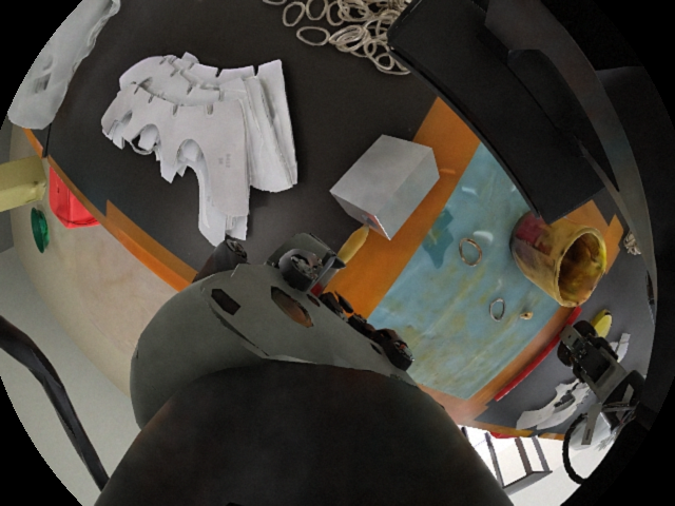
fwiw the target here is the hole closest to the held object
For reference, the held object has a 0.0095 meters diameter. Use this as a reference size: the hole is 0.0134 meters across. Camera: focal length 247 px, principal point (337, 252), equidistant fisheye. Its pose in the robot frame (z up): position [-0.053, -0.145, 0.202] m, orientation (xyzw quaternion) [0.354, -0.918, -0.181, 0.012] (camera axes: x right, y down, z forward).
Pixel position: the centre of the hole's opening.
(370, 222)

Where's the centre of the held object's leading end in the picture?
(369, 224)

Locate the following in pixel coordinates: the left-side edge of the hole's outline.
(362, 215)

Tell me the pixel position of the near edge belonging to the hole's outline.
(372, 220)

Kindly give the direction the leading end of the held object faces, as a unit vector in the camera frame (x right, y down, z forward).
[0.63, -0.77, 0.10]

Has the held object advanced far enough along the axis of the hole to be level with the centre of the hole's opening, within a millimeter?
Yes

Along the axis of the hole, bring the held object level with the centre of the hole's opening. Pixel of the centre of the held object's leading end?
(369, 224)

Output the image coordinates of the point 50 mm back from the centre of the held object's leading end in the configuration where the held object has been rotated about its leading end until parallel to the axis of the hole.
(318, 284)

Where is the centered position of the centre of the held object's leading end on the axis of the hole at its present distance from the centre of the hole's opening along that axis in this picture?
(370, 222)

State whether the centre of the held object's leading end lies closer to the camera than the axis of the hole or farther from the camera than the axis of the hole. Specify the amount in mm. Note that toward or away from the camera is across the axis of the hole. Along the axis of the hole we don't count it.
Hard to tell from this view: probably between 5 mm farther and 18 mm farther. A closer look or another angle would help.

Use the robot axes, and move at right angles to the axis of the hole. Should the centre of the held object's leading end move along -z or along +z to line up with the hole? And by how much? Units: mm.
Hard to tell from this view: somewhere between 3 mm -z and 8 mm +z. A closer look or another angle would help.

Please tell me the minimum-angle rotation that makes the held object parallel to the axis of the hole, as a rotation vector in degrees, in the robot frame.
[-4, 0, 0]

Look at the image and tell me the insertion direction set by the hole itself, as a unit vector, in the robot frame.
[0.00, -0.93, -0.36]
